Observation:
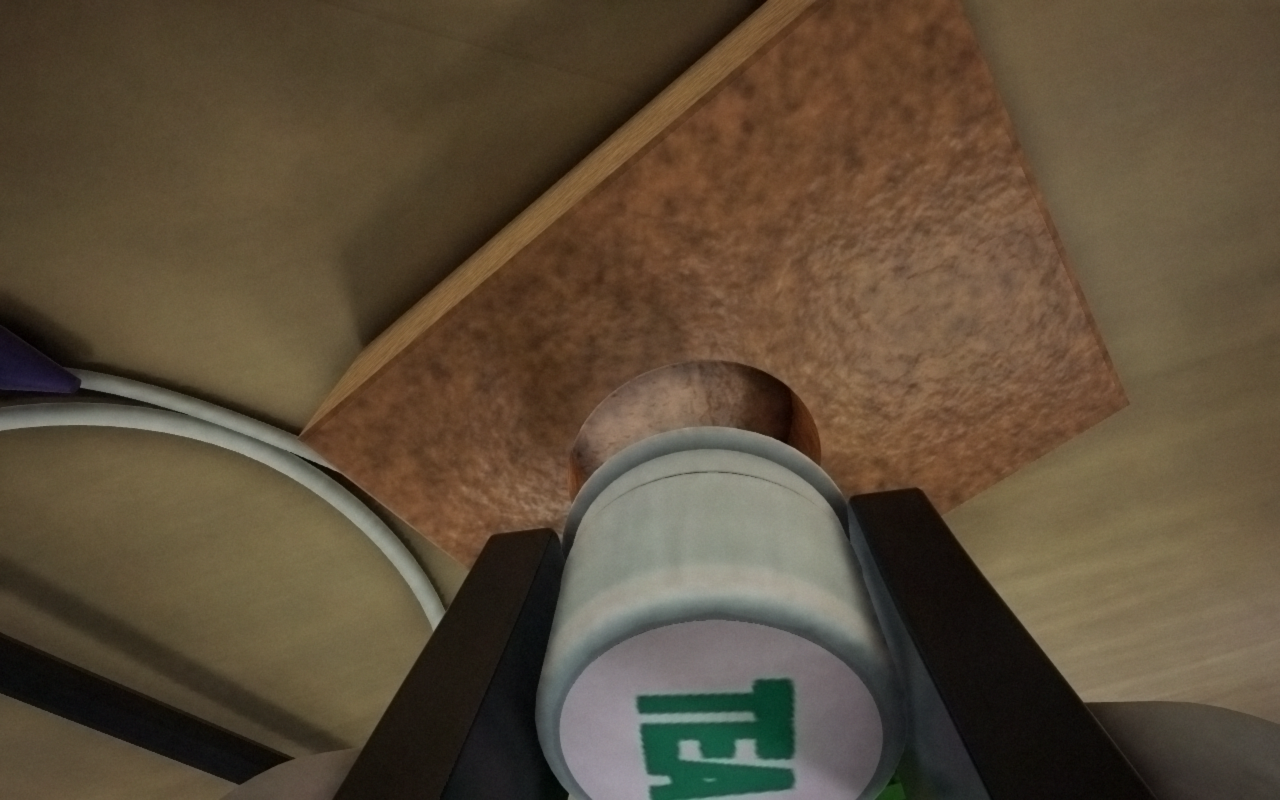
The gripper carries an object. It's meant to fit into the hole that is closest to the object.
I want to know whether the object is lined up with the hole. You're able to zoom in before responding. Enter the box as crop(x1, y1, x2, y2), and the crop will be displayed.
crop(300, 110, 990, 800)
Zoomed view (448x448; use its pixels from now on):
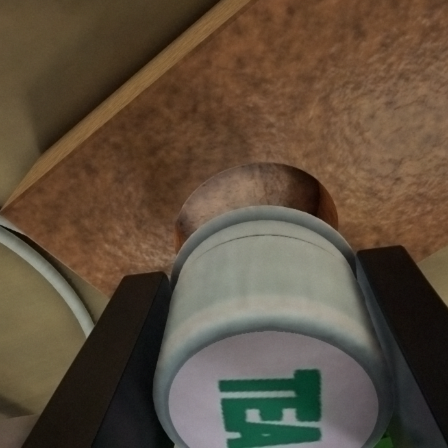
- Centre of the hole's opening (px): (256, 237)
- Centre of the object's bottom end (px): (264, 289)
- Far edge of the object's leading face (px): (282, 359)
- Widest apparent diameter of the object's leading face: 191 px
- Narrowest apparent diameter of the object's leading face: 155 px
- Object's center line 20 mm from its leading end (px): (270, 386)
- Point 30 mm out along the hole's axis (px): (286, 342)
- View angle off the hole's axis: 37°
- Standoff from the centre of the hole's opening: 23 mm
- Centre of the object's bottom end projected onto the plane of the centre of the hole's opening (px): (245, 217)

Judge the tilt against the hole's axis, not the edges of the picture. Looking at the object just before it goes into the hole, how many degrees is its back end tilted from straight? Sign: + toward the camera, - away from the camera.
+7°

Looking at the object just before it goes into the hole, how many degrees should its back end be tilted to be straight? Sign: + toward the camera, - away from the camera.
-7°

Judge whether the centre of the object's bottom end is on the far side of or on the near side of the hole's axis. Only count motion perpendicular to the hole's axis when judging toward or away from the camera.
Near side

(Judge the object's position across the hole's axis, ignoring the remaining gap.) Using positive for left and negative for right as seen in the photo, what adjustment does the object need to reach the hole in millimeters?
-1 mm

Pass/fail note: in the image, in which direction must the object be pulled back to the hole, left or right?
Right

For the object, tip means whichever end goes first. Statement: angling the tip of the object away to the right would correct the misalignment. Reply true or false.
false

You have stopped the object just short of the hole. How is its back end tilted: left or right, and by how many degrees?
Left, 7°
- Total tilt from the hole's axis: 10°
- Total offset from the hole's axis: 6 mm
